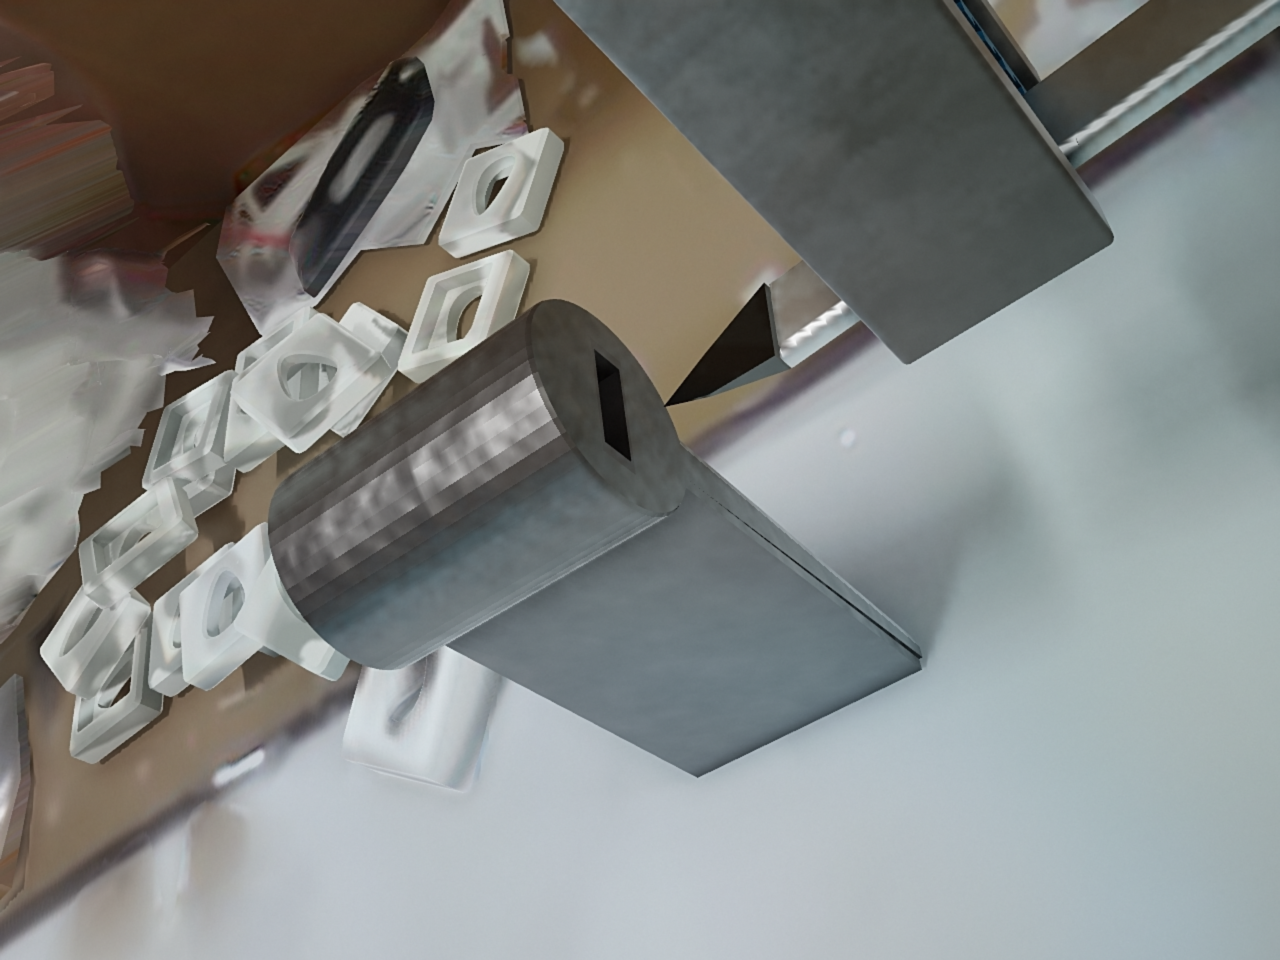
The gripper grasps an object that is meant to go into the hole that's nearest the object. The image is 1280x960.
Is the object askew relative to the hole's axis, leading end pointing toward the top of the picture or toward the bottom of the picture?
down
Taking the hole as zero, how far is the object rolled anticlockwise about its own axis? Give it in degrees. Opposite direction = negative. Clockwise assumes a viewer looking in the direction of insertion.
-6
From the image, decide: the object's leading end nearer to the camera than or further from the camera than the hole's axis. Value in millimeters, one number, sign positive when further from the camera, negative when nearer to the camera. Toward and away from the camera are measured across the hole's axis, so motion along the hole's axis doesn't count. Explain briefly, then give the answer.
Leading end at (663, 407), hole at (612, 404)
Gap along the axis ≈ 4.6 mm
Pushed straight in, it lands at (631, 426)
Its miss has a component of 4.7 px further from the camera
Scale that way ≈ 3.47 px/mm
Offset = 4.7 / 3.47 = 1.4 mm
So: 1.4
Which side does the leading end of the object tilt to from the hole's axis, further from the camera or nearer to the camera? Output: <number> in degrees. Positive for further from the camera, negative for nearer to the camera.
4
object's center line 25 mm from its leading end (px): (835, 282)
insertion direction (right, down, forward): [-0.78, 0.47, 0.41]
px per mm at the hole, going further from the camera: 3.5
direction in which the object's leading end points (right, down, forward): [-0.72, 0.51, 0.47]
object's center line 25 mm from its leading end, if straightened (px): (846, 293)
